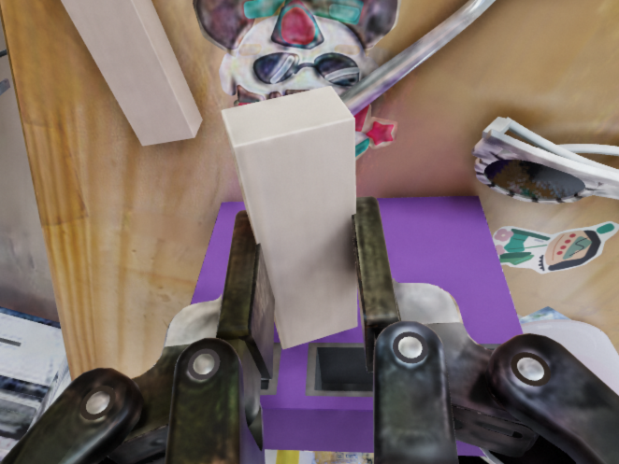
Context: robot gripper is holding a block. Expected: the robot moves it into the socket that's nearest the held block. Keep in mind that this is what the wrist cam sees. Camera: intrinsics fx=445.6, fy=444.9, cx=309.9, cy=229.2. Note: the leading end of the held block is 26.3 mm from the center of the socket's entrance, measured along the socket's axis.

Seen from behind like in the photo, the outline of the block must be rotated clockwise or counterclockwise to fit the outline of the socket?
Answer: clockwise
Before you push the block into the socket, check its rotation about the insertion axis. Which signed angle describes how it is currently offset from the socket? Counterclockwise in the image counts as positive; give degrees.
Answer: +20°
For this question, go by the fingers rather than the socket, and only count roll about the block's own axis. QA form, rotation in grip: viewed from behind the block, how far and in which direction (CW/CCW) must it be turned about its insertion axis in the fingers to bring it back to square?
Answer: 16° CW
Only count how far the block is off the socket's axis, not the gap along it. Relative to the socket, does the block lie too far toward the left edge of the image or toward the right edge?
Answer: It lies too far toward the left edge.
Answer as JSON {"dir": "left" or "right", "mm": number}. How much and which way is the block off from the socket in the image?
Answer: {"dir": "left", "mm": 11.7}
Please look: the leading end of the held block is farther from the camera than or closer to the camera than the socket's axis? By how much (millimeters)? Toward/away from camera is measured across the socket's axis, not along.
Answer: 3.9 mm farther
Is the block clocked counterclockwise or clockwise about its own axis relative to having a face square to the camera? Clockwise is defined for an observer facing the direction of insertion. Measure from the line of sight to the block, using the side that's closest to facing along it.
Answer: Counterclockwise
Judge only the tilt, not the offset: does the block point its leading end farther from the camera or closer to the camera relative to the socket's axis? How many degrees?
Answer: 1° farther
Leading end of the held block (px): [313, 319]
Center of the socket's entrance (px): [352, 368]
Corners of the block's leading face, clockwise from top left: [271, 312], [342, 291], [357, 326], [282, 350]
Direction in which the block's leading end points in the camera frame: [0.08, 0.70, 0.71]
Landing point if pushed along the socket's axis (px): [319, 361]
